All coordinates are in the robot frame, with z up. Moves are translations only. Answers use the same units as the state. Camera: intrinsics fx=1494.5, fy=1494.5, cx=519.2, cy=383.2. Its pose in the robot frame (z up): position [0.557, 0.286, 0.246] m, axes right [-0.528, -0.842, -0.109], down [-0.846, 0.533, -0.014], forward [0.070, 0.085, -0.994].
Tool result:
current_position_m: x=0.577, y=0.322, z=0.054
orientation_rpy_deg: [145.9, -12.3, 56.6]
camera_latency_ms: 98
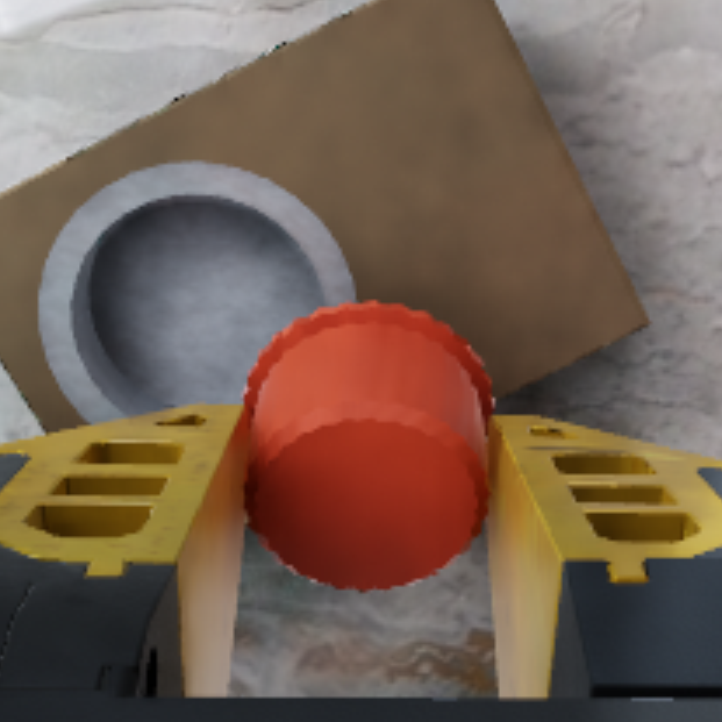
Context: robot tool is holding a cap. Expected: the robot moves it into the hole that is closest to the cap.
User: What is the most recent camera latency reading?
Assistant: 98 ms
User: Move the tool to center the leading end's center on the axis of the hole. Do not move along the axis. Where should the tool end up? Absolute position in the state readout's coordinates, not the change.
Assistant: x=0.595, y=0.338, z=0.061
